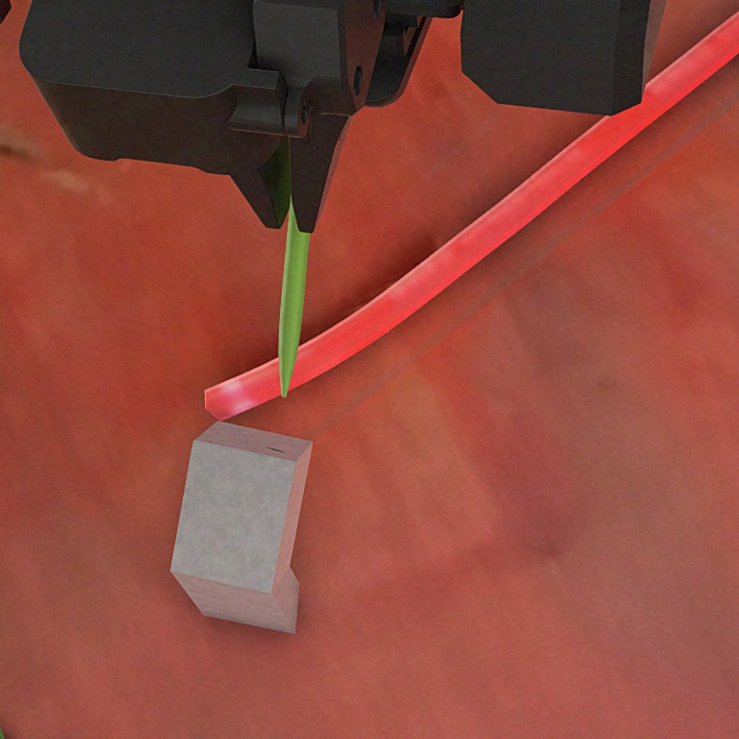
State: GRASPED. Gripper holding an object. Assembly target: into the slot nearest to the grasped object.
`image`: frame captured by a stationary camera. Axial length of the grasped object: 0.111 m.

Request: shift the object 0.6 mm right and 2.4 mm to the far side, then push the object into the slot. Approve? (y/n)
No. Swing the object's back end 5° right, pivoting on its leading end. Then make that move, and push it straight in.

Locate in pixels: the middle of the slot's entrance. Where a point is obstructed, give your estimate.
(276, 450)

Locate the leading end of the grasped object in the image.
(283, 397)

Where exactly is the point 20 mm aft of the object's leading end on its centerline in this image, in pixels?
(290, 326)

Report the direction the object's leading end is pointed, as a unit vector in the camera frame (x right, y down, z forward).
[-0.10, 0.97, 0.20]

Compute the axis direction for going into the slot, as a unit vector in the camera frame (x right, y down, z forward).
[-0.19, 0.97, 0.18]

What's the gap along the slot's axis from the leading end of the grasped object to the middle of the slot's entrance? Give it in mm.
15.7 mm

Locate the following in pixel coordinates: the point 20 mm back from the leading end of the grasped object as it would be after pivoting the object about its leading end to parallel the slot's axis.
(296, 327)

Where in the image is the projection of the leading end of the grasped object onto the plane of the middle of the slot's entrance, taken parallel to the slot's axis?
(273, 451)

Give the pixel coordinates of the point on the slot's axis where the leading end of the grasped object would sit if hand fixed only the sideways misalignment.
(286, 396)
